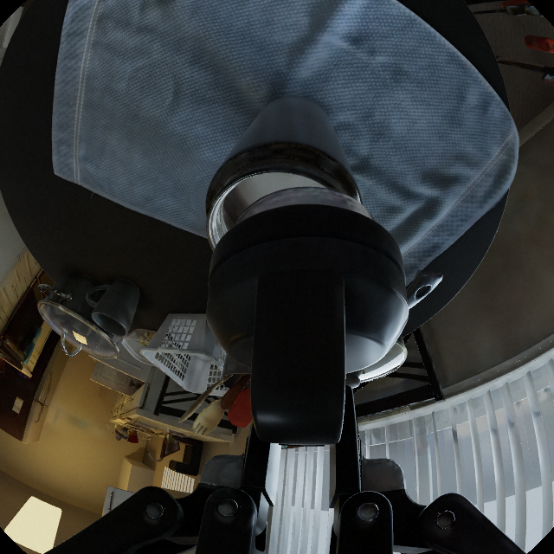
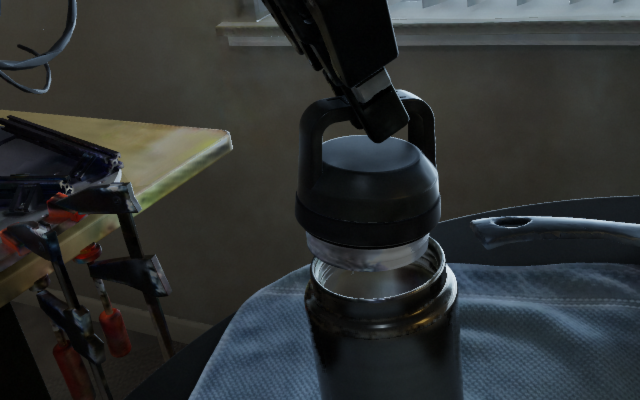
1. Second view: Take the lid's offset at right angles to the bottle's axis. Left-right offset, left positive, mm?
3.9 mm

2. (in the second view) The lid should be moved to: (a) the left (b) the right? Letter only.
b

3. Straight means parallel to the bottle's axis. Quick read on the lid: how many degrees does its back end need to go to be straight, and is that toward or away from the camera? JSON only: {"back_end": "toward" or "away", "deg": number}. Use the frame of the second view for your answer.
{"back_end": "toward", "deg": 2}

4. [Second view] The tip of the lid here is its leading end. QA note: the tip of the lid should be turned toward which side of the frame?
Right

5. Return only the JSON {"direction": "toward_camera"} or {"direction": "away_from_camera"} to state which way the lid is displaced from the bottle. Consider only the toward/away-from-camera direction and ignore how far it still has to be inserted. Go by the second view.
{"direction": "away_from_camera"}

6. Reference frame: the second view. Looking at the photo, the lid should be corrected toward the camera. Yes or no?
Yes
